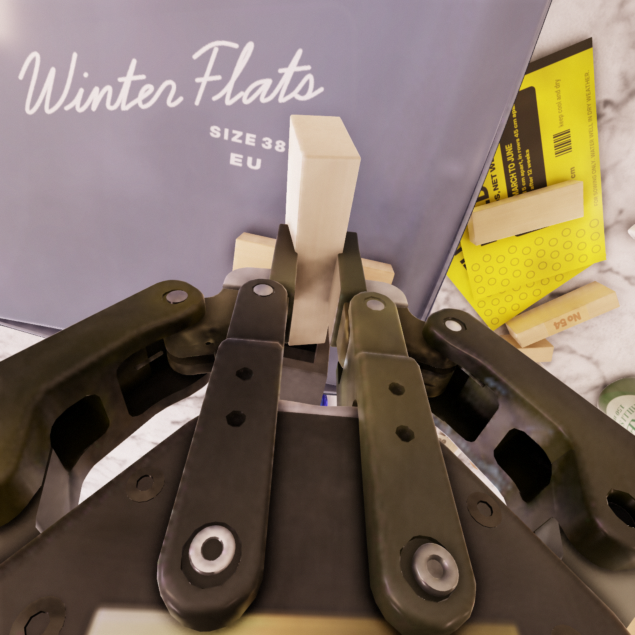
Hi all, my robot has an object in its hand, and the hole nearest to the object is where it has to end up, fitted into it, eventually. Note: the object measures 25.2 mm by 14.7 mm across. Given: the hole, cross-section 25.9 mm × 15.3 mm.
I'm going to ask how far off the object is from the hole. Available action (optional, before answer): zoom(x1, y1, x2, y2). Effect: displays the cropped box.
zoom(100, 110, 430, 440)
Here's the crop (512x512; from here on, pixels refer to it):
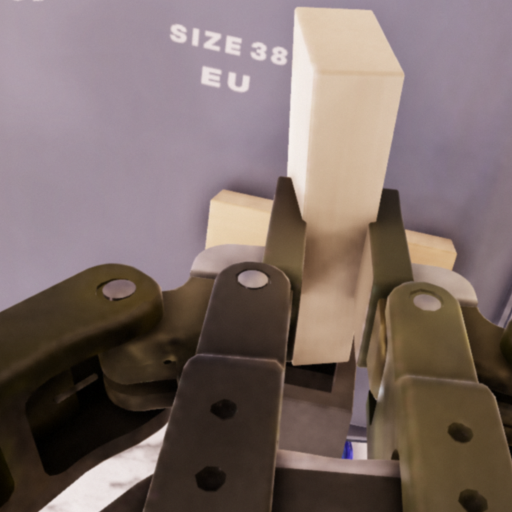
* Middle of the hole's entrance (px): (308, 361)
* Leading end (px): (313, 327)
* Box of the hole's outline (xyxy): [271, 334, 340, 393]
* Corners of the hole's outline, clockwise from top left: (287, 334), (340, 345), (333, 393), (271, 380)
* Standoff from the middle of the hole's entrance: 0.72 cm
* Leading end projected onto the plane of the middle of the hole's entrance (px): (309, 350)

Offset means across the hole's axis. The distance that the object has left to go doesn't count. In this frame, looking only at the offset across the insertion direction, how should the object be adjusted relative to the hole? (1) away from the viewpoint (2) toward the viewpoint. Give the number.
2

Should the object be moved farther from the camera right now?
No

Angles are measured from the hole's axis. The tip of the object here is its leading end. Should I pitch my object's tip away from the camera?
No.

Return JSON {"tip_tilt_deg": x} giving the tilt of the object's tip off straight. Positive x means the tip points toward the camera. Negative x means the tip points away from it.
{"tip_tilt_deg": -23}

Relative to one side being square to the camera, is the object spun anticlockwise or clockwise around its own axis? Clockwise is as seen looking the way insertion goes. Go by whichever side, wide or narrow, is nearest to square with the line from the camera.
Anticlockwise

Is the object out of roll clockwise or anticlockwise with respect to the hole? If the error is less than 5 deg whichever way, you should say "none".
Anticlockwise

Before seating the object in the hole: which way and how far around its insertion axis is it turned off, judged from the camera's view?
counterclockwise 17°

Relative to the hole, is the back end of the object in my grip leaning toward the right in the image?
No

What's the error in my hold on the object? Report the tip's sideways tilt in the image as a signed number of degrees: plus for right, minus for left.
3°

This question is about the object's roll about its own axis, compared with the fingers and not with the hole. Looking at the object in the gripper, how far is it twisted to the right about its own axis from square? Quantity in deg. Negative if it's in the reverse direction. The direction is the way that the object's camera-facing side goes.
11
